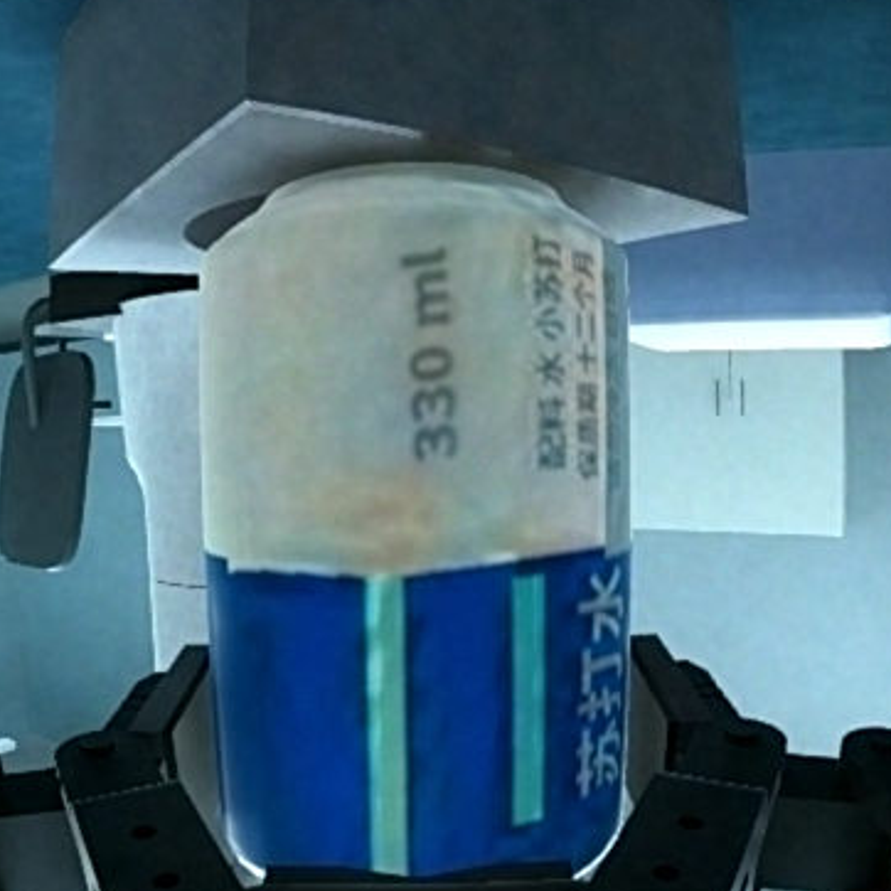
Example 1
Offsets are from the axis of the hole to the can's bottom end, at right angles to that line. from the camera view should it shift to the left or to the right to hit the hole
to the left
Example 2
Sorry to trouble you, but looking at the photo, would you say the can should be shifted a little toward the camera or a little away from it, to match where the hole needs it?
away
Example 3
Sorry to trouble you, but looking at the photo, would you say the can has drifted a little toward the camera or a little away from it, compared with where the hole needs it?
toward
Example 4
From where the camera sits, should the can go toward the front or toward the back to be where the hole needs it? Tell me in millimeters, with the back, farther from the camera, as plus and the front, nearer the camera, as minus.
+22.9 mm
